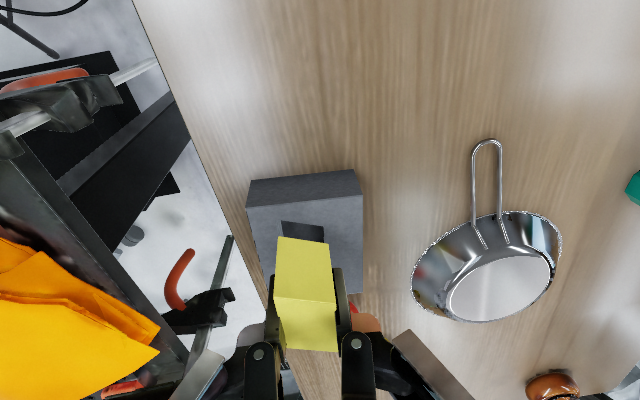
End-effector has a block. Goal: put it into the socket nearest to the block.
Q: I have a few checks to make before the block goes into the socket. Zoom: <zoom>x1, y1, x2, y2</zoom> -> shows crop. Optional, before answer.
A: <zoom>170, 160, 380, 370</zoom>
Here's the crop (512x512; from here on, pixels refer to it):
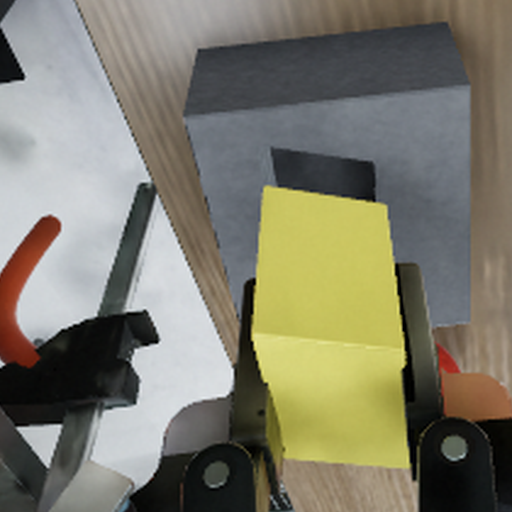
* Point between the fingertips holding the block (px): (336, 299)
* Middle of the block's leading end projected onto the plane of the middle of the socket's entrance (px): (330, 190)
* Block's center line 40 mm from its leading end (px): (340, 407)
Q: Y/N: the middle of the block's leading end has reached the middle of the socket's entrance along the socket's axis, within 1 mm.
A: No
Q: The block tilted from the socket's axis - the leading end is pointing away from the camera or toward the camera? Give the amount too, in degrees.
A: 0 deg
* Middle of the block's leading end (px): (334, 255)
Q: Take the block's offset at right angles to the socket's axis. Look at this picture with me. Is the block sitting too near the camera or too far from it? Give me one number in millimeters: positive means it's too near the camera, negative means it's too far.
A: +8.1 mm
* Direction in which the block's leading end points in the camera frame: [-0.06, -0.55, 0.83]
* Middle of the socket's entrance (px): (324, 213)
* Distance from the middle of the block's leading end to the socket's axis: 8.3 mm
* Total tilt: 1 deg
